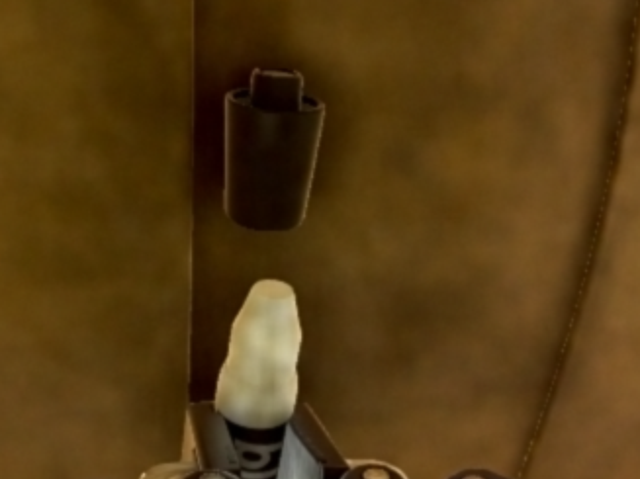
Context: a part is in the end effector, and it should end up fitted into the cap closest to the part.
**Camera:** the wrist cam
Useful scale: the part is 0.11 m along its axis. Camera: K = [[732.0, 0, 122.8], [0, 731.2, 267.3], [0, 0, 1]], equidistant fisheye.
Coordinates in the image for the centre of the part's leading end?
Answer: [273, 289]
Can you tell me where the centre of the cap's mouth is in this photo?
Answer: [264, 214]
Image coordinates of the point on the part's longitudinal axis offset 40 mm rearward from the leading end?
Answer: [247, 443]
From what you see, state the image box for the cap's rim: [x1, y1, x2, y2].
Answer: [226, 199, 302, 230]
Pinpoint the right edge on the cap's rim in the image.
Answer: [302, 218]
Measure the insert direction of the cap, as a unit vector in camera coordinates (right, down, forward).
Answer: [0.02, -0.89, -0.46]
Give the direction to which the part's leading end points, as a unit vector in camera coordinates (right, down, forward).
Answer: [0.04, -0.89, -0.46]
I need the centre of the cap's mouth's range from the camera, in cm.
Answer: 14.1 cm
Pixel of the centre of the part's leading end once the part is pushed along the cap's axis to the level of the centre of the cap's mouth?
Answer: [282, 219]
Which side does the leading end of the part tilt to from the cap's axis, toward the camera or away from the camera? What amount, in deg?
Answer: away, 1°
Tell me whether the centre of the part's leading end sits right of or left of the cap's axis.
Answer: right
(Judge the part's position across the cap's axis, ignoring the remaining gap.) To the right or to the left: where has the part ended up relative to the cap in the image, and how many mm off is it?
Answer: To the right, 3.5 mm
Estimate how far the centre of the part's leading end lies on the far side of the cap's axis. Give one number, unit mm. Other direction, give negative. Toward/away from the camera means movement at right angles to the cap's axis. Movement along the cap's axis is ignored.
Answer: -1.8
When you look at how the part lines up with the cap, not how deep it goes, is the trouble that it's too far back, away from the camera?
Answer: No
